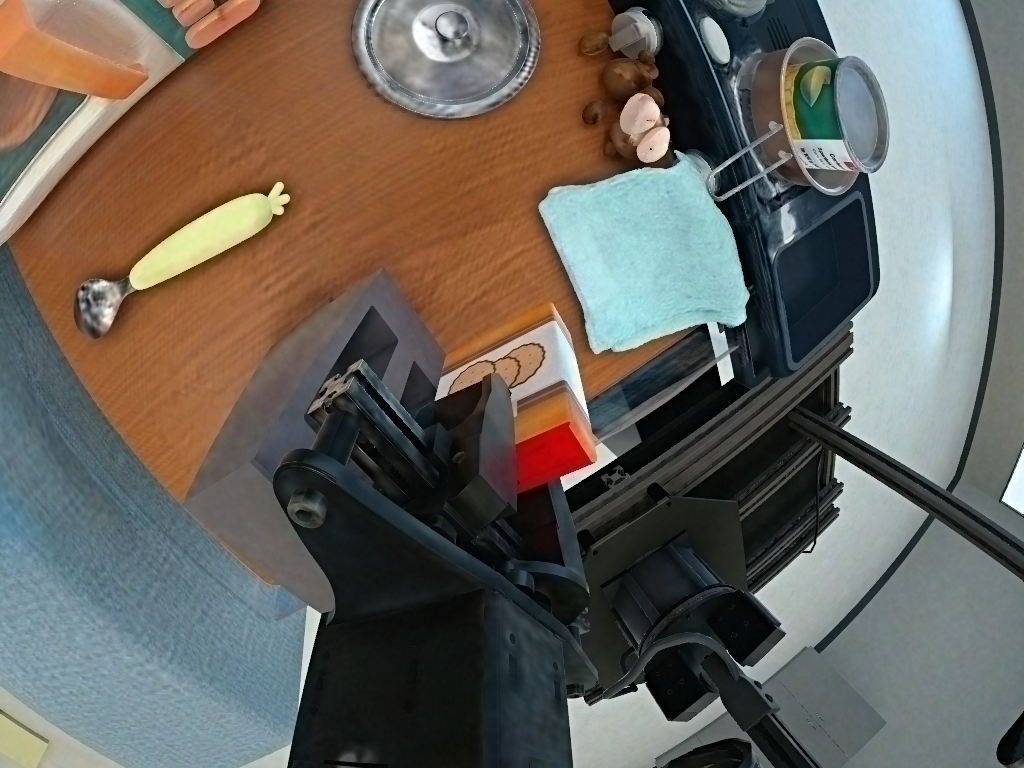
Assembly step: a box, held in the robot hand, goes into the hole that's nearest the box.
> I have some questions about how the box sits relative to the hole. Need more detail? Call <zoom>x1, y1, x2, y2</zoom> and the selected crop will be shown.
<zoom>340, 300, 630, 590</zoom>
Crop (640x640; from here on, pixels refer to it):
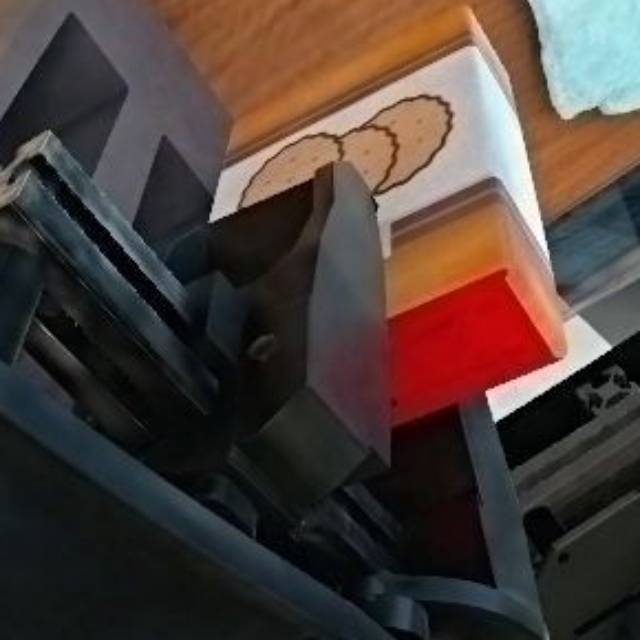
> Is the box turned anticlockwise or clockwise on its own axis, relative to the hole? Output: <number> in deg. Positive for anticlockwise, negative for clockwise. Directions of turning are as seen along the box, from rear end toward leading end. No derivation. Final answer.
0
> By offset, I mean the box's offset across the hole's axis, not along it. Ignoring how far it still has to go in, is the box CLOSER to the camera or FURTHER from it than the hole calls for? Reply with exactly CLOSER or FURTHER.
FURTHER
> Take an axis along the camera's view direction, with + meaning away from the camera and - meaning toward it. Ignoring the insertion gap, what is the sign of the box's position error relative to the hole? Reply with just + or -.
+
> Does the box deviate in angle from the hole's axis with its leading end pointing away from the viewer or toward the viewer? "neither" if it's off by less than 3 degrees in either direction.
neither
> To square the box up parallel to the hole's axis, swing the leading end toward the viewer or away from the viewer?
toward
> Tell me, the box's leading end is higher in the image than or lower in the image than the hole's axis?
lower
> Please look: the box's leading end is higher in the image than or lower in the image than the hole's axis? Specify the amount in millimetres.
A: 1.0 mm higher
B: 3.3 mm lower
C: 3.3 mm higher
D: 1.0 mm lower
B
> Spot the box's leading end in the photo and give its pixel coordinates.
(232, 278)
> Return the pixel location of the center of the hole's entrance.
(159, 289)
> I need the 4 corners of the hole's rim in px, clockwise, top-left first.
(162, 131), (217, 202), (160, 505), (72, 422)
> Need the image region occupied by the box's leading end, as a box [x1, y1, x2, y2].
[158, 121, 281, 489]
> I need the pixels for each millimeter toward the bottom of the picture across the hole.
6.5
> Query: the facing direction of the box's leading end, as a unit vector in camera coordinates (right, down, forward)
[-0.87, 0.41, 0.28]
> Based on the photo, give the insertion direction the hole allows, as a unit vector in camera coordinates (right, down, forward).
[-0.87, 0.43, 0.24]
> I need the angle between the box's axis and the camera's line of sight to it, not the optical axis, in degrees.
64
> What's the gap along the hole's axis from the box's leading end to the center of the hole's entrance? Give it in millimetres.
10.0 mm
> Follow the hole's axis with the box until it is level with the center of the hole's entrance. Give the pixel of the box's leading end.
(181, 302)
